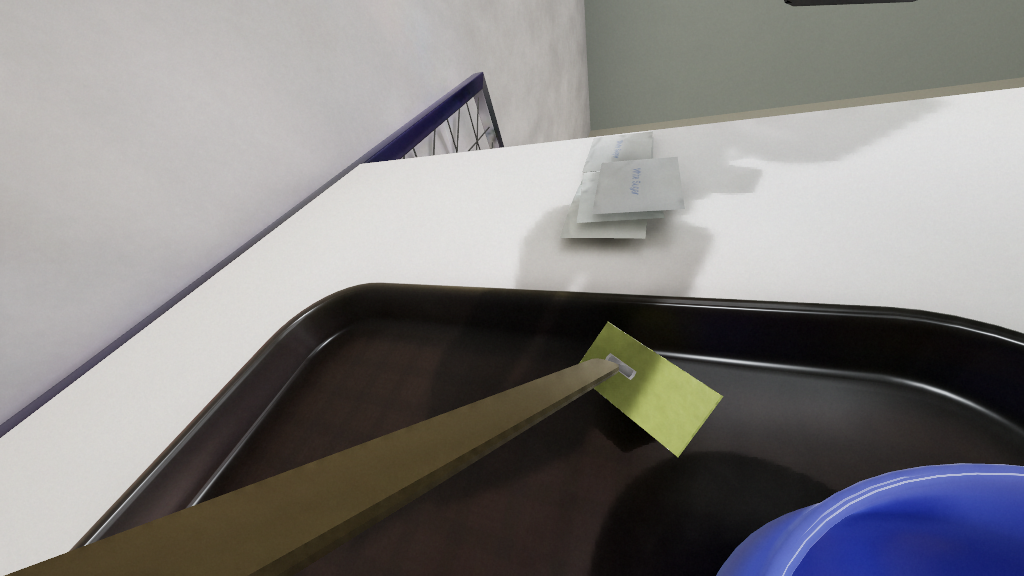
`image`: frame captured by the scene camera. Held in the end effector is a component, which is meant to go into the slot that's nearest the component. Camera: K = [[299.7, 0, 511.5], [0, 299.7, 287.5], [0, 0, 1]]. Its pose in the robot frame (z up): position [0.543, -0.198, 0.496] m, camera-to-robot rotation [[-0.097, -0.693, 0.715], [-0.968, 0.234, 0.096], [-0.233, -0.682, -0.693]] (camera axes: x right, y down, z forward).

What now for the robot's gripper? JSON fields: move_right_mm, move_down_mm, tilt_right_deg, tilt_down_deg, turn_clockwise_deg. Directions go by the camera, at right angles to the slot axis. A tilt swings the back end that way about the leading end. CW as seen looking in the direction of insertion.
{"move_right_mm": 0.1, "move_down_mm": 0.0, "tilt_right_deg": 4, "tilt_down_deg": -10, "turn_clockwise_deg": 20}
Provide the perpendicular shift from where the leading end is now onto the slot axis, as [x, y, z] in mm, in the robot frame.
[-0.1, 0.0, 0.0]
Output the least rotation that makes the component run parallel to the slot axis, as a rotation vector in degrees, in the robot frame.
[6, 8, -1]
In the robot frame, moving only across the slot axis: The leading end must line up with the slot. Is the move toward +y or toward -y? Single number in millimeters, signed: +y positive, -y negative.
0.0
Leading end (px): (608, 363)
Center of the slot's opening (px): (620, 366)
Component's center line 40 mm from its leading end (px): (509, 411)
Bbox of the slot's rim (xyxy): [606, 354, 634, 378]
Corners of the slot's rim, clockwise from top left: (611, 354), (634, 371), (629, 378), (606, 361)
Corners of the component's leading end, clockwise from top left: (598, 357), (620, 364), (619, 370), (597, 363)
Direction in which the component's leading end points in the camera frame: [0.55, 0.08, 0.83]
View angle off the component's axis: 18°
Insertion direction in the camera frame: [0.50, 0.25, 0.83]
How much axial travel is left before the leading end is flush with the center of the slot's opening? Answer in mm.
Hard to tell when looking along the axis: probably 5 to 16 mm. A look from the side would settle it.
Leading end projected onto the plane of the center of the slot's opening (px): (619, 366)
